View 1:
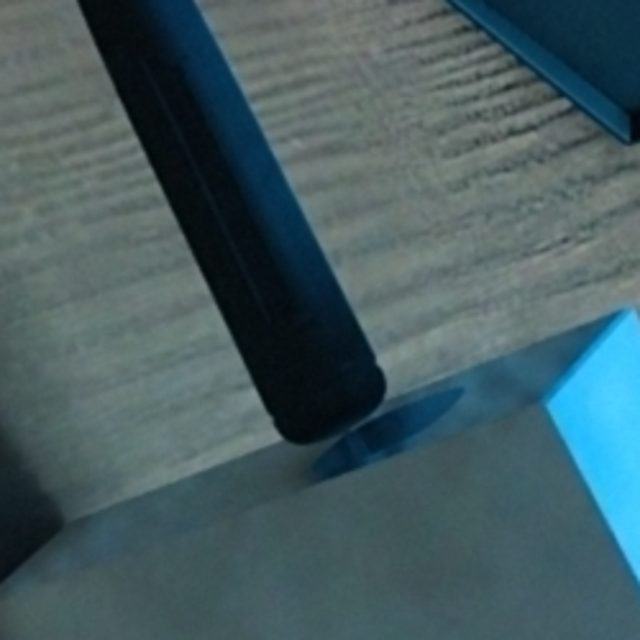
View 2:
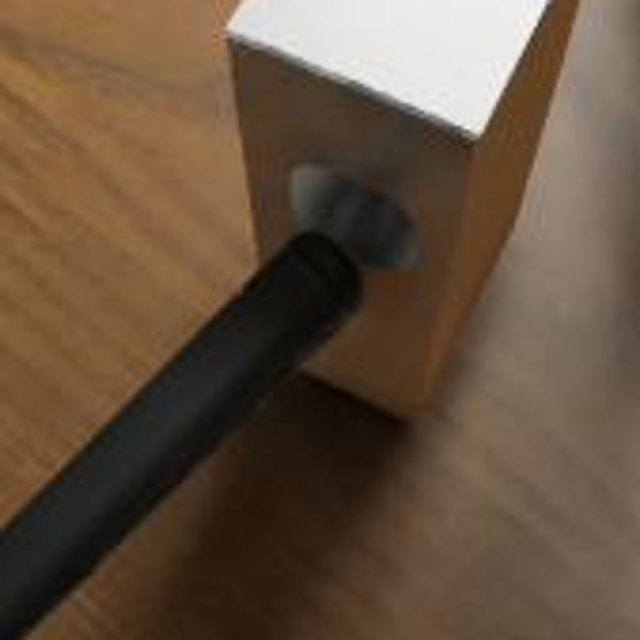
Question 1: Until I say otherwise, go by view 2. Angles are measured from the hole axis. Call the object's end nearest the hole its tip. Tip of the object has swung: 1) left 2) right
2

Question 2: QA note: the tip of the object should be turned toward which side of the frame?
Left

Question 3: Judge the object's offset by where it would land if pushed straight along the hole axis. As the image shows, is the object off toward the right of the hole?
Yes

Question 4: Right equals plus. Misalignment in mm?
1.4 mm

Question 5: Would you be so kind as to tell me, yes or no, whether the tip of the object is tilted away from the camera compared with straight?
No

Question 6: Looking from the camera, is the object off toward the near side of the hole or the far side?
Far side

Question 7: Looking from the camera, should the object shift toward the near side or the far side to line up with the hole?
Near side
